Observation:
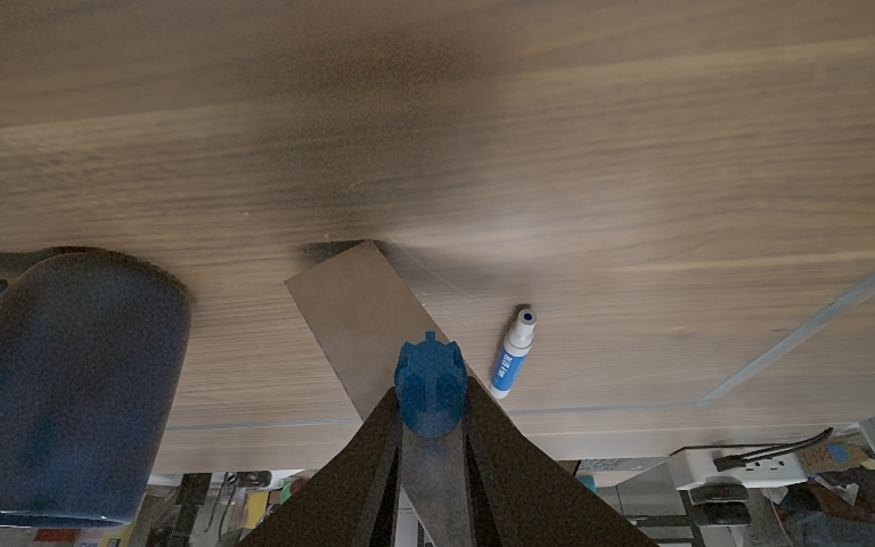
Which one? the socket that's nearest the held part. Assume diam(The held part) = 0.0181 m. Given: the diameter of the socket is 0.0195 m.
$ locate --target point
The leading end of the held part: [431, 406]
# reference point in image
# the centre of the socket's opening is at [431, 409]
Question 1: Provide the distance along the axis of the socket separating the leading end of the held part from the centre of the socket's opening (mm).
24.4 mm
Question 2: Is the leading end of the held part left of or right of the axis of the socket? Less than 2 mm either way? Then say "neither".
neither
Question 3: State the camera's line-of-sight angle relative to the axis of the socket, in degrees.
16 deg
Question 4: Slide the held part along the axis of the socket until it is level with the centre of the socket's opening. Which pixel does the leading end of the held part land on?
[431, 428]
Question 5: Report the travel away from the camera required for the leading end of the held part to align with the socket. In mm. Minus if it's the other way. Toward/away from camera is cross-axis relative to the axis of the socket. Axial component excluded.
+6.2
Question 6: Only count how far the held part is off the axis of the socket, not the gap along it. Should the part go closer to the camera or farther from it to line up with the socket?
Farther
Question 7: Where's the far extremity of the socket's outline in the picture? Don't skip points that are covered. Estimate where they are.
[432, 381]
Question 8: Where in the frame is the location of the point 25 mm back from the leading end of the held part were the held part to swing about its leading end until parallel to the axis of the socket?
[431, 373]
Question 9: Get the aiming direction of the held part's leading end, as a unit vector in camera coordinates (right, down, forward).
[-0.01, 0.64, 0.77]
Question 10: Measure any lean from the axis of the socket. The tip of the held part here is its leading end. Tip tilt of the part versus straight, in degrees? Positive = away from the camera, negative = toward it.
-4°
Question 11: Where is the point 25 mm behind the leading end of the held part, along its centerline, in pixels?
[430, 365]
